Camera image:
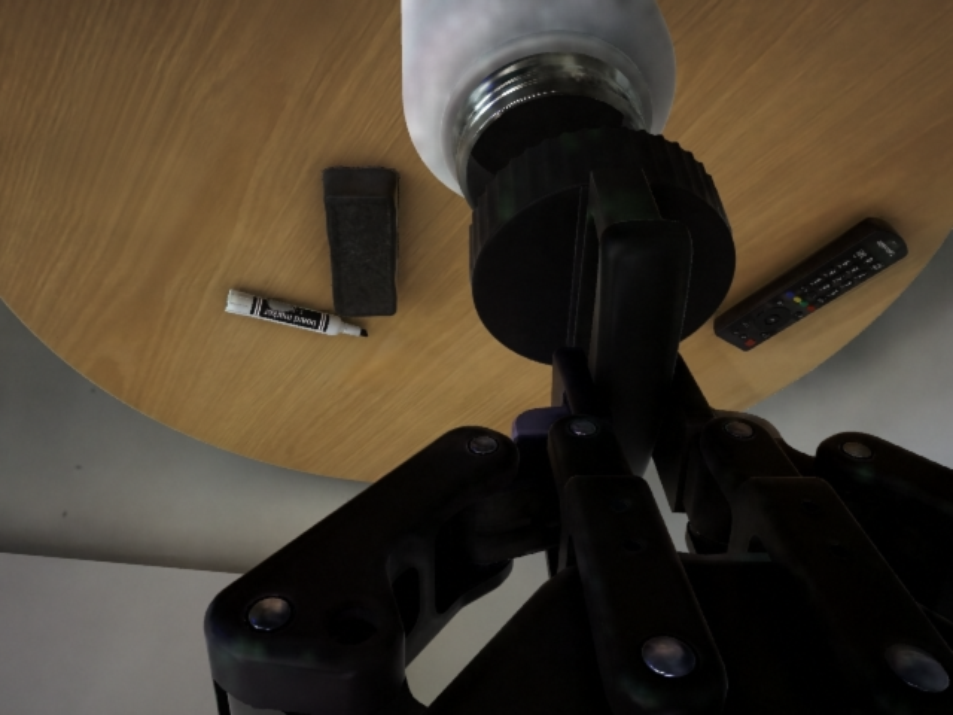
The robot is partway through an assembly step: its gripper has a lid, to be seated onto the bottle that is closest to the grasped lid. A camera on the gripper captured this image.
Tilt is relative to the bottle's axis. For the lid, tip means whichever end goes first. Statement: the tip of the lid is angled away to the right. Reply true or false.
true
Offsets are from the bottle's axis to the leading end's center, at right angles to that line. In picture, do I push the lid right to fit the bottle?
No
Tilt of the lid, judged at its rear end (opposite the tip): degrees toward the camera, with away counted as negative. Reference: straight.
4.3°
